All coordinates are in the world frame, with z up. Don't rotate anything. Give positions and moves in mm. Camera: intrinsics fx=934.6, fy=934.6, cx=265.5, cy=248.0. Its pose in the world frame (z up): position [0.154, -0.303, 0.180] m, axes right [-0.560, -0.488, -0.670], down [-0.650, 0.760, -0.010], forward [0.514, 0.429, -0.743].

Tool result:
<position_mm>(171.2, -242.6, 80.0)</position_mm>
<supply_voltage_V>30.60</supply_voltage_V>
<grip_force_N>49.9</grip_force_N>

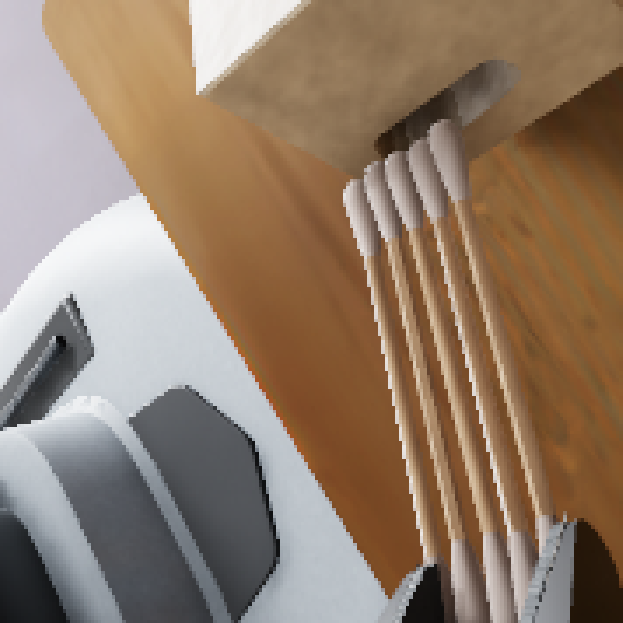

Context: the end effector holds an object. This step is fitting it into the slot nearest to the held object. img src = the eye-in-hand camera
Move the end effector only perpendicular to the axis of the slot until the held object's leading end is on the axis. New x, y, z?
(167.4, -248.2, 75.9)
